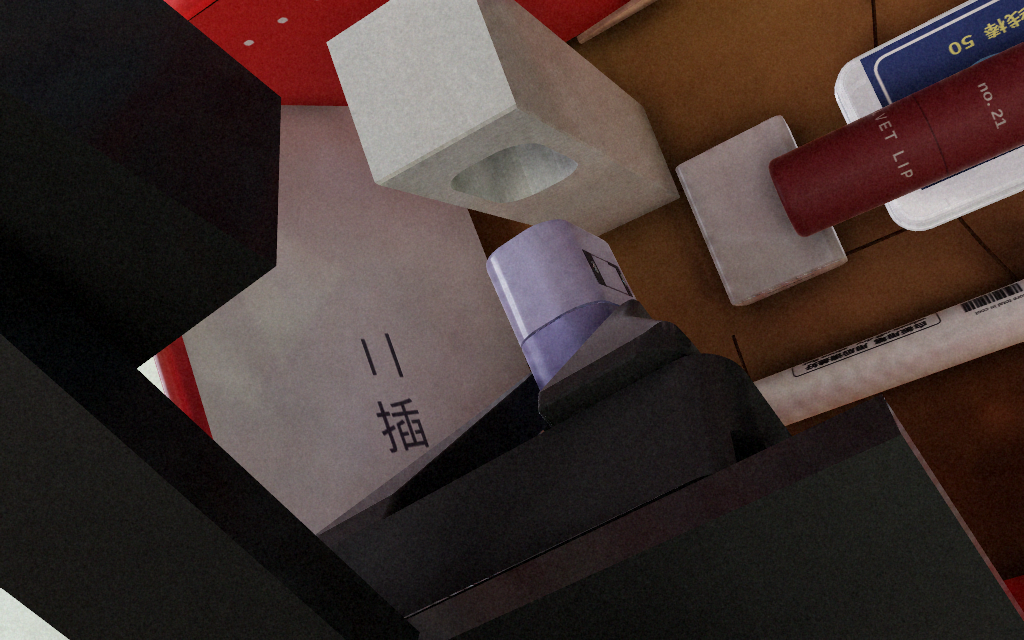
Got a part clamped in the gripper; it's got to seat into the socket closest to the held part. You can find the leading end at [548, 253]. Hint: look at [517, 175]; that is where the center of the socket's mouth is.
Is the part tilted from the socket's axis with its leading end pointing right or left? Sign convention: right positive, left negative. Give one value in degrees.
-4
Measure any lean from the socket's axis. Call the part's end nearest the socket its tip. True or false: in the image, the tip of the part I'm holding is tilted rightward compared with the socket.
False
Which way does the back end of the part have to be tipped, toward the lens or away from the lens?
Away from the lens
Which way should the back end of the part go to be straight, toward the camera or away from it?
Away from the camera, by 10°.
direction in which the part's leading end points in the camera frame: [-0.38, -0.86, 0.33]
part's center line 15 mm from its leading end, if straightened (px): [571, 315]
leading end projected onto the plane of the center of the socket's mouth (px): [518, 174]
